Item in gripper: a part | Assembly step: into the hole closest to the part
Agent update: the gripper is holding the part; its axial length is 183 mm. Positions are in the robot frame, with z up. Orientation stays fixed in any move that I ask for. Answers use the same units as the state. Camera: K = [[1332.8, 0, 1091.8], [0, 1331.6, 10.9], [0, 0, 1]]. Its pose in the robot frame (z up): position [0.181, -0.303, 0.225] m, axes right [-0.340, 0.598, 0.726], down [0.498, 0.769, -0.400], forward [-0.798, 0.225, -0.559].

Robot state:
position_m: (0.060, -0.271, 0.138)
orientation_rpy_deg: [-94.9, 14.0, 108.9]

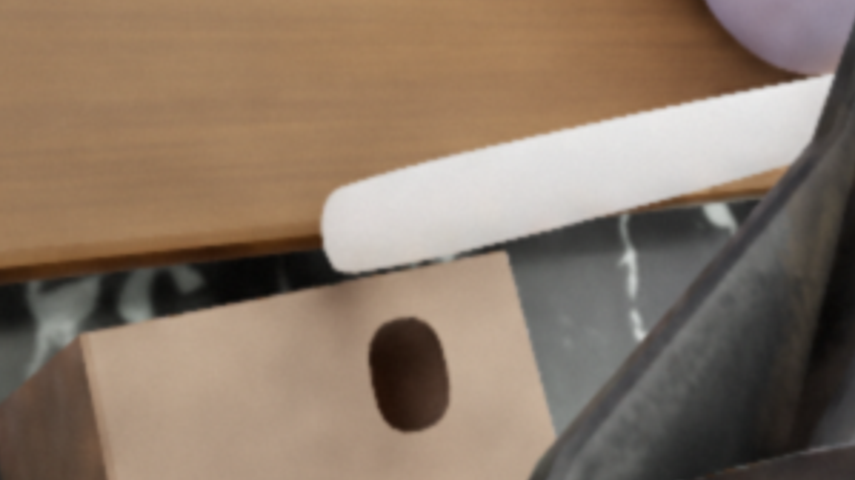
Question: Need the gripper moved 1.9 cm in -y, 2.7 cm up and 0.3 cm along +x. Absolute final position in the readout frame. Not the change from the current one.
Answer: (0.063, -0.290, 0.165)

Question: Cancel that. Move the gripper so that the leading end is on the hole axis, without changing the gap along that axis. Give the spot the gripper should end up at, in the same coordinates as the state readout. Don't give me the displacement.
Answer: (0.066, -0.247, 0.138)
